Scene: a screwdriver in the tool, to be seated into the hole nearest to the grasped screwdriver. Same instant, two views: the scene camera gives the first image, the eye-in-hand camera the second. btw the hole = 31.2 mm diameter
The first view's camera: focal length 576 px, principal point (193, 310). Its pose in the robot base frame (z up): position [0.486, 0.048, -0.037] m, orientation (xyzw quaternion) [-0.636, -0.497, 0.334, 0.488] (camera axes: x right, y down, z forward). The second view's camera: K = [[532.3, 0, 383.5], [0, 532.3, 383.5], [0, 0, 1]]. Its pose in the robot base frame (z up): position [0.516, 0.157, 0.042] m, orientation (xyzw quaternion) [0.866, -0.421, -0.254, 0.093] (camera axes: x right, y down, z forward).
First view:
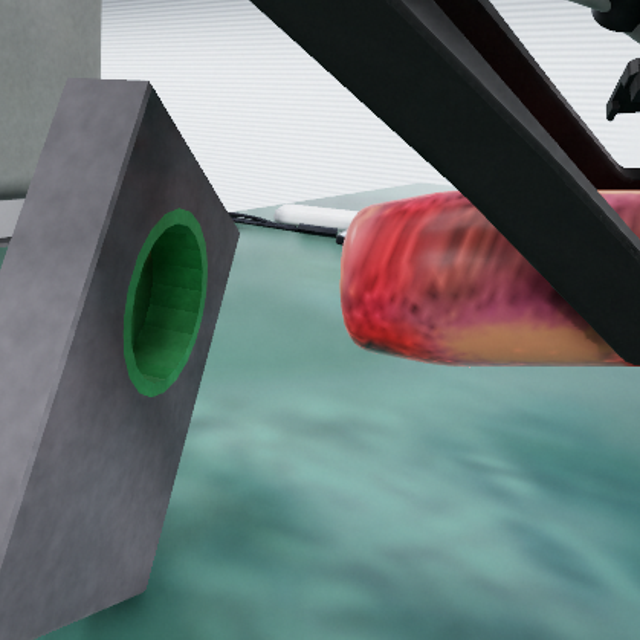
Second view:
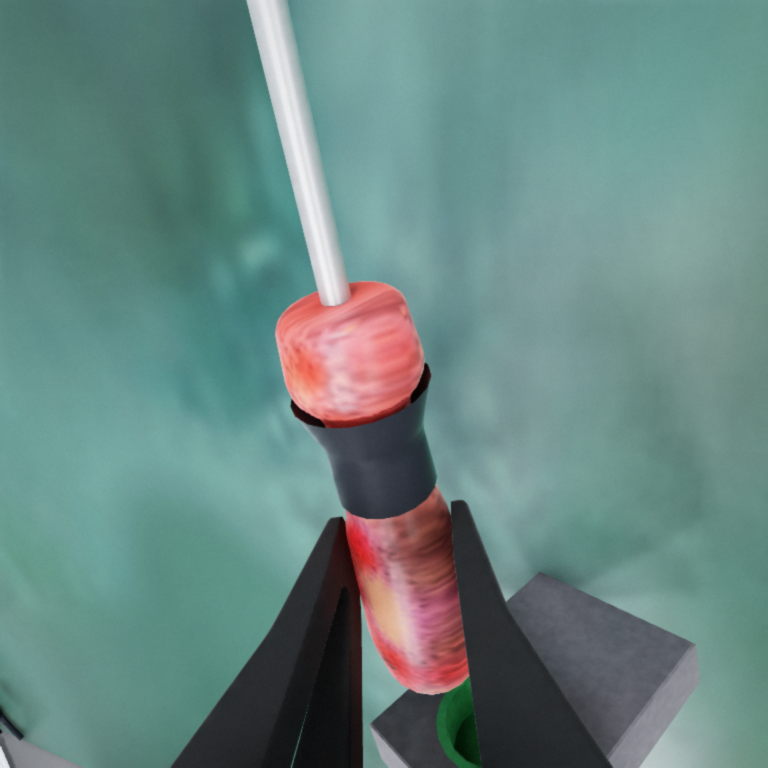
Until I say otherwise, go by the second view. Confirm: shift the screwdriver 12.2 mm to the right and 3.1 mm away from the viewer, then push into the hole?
No. Tilt the screwdriver's tail end 12.3 deg away from the viewer, pivoting on its leading end. Then make that move, and guide it straight in.

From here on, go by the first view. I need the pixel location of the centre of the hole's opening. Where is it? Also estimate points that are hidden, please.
(171, 303)

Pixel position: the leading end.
(356, 278)

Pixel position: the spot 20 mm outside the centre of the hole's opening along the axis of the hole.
(269, 322)

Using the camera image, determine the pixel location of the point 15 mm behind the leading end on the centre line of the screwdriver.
(443, 279)

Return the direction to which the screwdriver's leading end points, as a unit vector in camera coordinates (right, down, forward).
[-0.86, -0.03, 0.52]

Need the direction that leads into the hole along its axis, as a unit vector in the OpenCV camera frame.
[-0.91, -0.17, 0.37]

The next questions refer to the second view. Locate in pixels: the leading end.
(433, 650)

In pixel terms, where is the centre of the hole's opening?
(496, 716)

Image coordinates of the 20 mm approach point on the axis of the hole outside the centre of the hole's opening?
(482, 666)

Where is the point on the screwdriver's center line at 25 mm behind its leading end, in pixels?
(417, 592)

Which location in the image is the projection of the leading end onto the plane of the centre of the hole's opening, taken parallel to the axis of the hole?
(459, 737)

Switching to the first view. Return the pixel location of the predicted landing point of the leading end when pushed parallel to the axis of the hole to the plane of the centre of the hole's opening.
(193, 254)

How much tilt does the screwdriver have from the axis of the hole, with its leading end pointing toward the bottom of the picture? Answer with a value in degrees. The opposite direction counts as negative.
8.0
